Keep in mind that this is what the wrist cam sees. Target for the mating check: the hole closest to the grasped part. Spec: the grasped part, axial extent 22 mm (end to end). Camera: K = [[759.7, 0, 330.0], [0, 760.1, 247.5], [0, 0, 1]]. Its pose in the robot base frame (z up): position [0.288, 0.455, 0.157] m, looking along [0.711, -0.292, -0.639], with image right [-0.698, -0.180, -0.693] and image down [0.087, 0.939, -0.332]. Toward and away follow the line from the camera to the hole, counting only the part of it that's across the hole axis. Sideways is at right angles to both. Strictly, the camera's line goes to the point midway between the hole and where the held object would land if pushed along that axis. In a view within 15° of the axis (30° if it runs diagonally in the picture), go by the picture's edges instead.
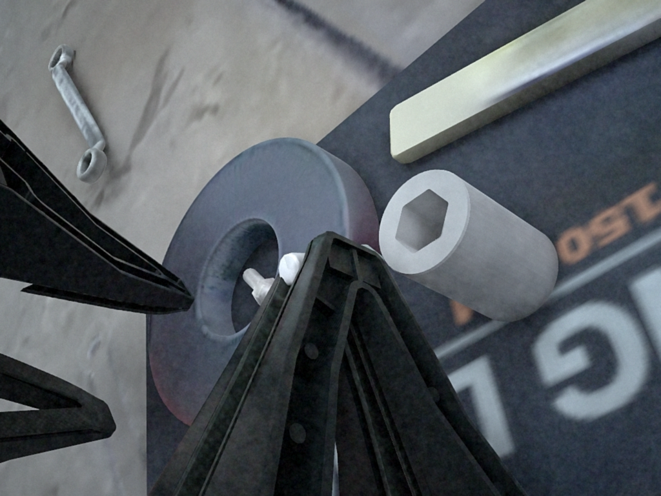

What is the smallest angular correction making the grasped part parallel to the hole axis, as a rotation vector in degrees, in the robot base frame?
[18, -1, 0]
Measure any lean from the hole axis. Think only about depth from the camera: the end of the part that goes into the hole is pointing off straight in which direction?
Away from the camera
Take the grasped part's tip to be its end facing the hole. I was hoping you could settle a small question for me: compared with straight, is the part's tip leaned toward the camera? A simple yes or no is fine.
No
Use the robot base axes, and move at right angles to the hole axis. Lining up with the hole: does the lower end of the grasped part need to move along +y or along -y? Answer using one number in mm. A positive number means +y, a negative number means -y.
-14.3
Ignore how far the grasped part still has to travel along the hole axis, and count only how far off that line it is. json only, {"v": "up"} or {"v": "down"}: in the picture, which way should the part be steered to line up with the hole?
{"v": "up"}
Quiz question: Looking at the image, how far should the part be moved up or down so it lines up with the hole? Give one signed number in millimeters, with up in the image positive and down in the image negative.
+13.7 mm
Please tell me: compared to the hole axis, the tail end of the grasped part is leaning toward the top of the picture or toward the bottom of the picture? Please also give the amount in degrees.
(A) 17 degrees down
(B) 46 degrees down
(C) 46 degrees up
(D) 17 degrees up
A
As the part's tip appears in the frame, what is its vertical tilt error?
Tip tilted up
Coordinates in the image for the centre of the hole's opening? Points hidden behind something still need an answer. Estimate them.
[421, 221]
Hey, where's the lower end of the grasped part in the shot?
[370, 269]
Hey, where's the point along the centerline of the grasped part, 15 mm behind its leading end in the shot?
[314, 269]
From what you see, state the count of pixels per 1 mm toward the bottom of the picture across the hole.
4.7
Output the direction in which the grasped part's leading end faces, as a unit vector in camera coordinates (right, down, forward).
[0.73, 0.01, 0.68]
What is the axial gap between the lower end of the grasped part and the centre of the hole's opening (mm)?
10.7
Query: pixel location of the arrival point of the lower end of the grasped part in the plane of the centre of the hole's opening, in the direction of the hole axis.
[404, 285]
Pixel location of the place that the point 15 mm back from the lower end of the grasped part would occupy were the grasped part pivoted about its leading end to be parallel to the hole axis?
[317, 244]
